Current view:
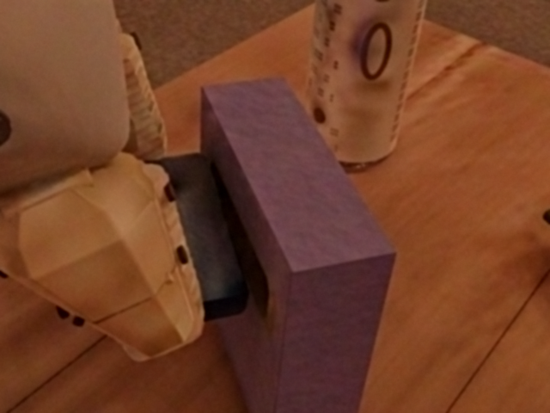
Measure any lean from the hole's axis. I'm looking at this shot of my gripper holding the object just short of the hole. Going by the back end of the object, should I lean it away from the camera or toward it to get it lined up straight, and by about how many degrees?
Toward the camera, 2°
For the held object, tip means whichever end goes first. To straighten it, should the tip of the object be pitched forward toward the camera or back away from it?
The tip should be pitched back away from the camera.
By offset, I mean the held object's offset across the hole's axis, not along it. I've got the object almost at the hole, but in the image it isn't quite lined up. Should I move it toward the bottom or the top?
bottom
